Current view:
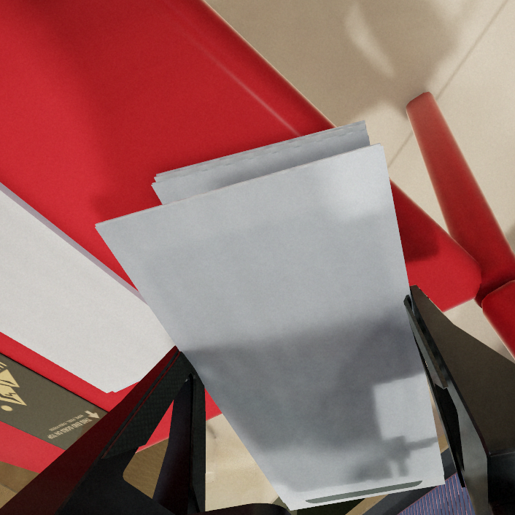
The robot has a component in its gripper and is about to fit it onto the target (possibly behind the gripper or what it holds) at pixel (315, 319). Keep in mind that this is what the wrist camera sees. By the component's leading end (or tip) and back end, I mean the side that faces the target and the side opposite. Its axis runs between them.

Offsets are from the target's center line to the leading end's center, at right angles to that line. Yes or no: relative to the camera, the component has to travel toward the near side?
No

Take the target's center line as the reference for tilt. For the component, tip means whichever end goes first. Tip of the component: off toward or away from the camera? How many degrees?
Away, 6°

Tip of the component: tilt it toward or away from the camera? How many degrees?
Toward, 6°

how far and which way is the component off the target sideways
1.5 mm right

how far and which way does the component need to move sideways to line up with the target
1.5 mm left

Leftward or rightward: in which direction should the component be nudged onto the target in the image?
Leftward
